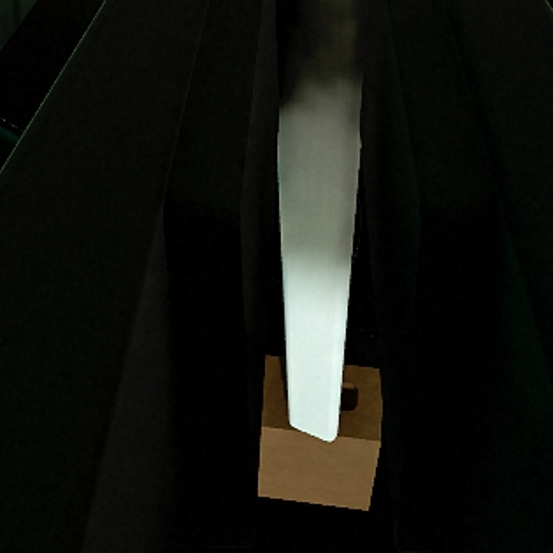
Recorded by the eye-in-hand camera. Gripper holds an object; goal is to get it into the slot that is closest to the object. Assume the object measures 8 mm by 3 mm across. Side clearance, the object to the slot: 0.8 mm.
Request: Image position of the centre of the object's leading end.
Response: [313, 424]

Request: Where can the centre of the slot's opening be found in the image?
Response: [330, 394]

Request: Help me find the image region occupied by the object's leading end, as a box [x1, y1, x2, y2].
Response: [289, 408, 337, 441]

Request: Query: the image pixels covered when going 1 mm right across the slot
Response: 6.0

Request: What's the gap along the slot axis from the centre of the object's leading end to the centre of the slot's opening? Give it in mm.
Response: 2 mm

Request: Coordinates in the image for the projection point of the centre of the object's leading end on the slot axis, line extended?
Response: [330, 388]

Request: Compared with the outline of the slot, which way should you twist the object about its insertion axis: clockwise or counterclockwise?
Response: Twist it counterclockwise.

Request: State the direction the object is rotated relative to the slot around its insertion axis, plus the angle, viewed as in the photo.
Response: clockwise, 14.9°

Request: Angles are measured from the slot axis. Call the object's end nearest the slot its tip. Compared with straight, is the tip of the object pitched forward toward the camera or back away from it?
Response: The tip is pitched back away from the camera.

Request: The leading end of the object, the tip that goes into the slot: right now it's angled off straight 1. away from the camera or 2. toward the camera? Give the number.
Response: 1

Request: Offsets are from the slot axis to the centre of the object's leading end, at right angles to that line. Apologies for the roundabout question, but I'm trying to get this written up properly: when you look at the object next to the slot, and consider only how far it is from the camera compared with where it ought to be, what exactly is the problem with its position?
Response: It's too close to the camera

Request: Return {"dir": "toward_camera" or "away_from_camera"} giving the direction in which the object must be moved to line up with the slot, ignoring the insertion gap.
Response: {"dir": "away_from_camera"}

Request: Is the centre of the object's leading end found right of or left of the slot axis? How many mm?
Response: 2 mm left

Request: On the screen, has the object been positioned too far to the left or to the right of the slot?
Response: It has been positioned too far to the left.

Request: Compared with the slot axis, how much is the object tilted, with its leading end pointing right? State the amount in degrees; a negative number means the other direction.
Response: +0.6

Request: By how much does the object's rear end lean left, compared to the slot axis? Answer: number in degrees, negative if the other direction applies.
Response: +0.6
